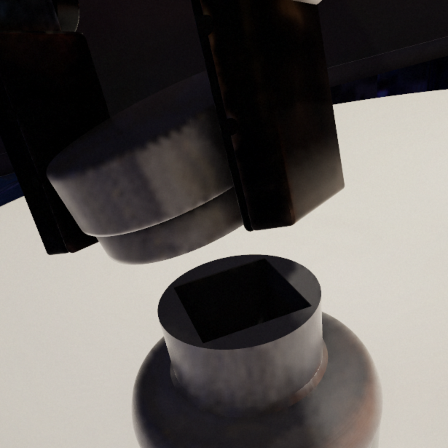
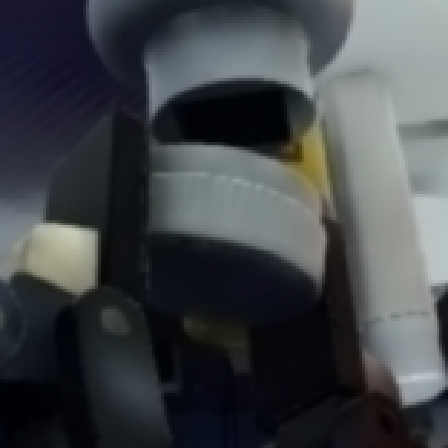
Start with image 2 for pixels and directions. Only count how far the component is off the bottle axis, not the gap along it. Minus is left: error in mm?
-4.1 mm
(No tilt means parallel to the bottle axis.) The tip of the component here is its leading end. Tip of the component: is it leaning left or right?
Right.
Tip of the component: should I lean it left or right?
Left.
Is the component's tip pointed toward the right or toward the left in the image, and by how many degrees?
Toward the right, 13°
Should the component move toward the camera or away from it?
away
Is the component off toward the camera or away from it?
toward
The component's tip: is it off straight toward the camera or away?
Away, by 3°.
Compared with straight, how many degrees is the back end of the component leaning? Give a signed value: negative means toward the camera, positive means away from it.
-3°
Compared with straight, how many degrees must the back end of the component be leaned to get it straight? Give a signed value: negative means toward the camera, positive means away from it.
+3°
